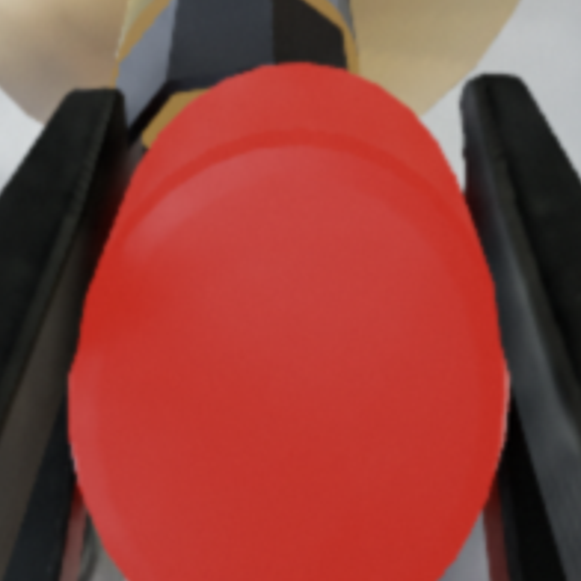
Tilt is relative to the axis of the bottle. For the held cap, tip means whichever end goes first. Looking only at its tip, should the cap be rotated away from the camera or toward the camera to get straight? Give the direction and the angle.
Toward the camera, 16°
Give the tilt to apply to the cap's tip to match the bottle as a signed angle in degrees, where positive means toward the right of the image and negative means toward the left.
-3°
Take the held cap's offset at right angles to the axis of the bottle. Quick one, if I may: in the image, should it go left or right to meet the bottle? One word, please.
left
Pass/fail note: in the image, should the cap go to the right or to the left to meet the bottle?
To the left
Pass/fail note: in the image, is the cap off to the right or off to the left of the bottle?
Off to the right
